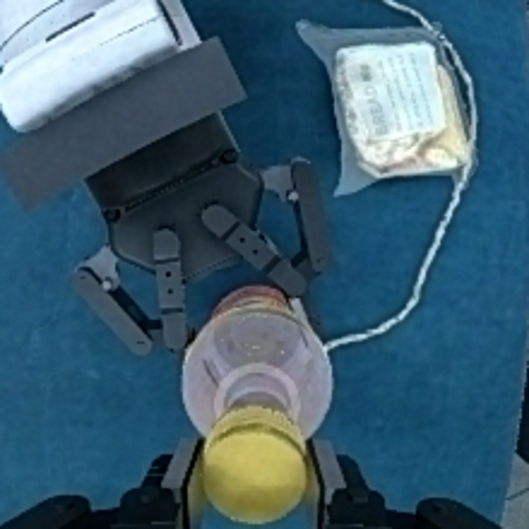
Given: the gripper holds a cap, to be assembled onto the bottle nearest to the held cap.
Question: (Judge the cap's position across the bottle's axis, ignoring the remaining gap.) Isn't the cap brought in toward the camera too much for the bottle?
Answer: No
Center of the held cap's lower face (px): (255, 450)
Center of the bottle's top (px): (257, 422)
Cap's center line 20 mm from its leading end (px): (254, 477)
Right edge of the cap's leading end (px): (304, 452)
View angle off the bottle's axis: 18.3°

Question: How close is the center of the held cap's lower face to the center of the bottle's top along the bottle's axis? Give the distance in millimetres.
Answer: Unclear from this far: roughly 18 to 37 mm. A closer look would settle it.
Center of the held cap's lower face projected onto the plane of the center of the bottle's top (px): (255, 428)
